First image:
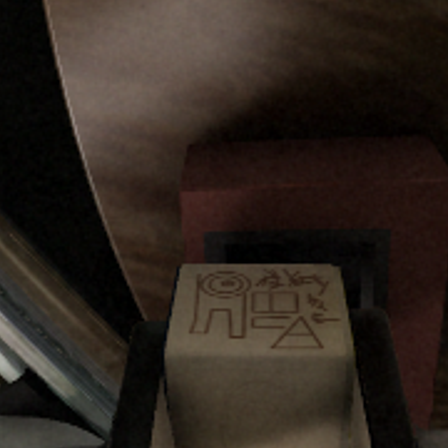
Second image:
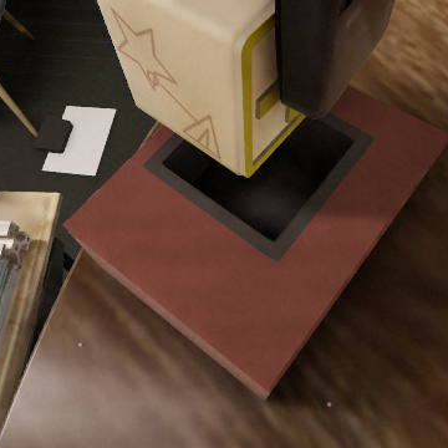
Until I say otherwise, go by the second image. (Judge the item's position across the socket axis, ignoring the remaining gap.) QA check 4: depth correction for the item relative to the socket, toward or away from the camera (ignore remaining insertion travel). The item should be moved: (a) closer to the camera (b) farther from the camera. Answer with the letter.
a
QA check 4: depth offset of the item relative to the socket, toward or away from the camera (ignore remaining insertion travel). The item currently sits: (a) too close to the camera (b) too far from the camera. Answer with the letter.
b
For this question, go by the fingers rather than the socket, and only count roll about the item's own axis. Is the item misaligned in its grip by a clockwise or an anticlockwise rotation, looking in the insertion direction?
Clockwise
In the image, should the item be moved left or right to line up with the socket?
Right
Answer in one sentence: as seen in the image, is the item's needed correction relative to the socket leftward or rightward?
Its needed correction is rightward.
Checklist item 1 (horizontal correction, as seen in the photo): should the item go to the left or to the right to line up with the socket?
Right
